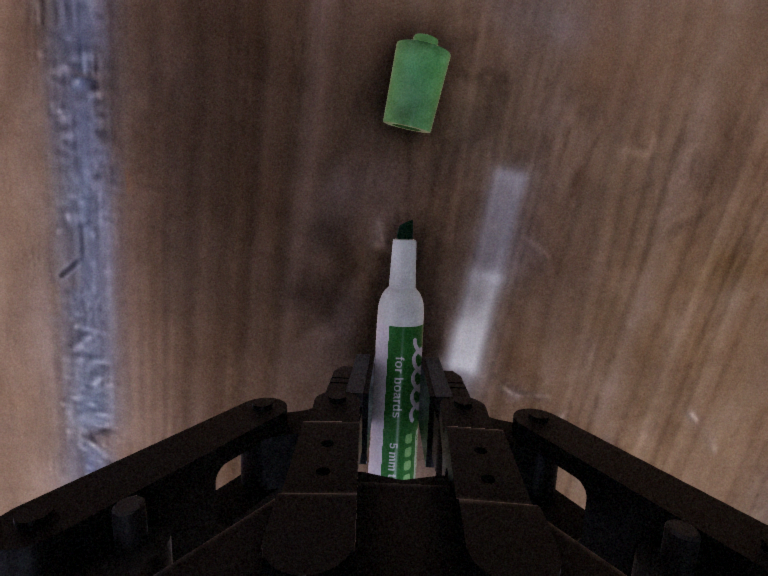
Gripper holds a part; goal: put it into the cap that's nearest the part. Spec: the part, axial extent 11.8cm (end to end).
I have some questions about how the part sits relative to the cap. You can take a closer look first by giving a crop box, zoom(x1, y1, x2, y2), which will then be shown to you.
zoom(290, 100, 540, 350)
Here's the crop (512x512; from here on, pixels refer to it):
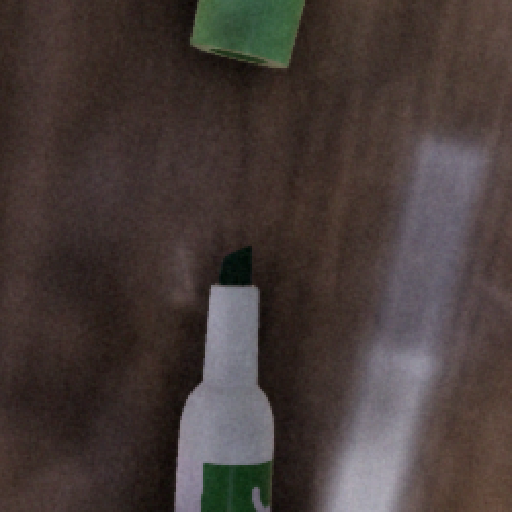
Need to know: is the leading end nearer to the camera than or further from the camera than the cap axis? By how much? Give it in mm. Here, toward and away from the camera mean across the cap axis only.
Hard to tell from this view: probably between 5 mm nearer and 10 mm further. I'd look again from closer, or from another side.
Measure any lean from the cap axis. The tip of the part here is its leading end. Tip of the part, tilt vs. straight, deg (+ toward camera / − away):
-7°
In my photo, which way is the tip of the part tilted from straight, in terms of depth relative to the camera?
Away from the camera
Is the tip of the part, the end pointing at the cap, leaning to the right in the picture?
No
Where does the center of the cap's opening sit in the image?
(239,56)
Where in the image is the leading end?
(242,245)
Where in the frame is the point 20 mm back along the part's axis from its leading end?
(235,366)
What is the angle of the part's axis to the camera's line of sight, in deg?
89°
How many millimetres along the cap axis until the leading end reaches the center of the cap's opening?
28 mm
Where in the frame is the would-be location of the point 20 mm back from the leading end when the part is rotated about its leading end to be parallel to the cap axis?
(215,360)
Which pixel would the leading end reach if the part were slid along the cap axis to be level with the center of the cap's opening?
(284,65)
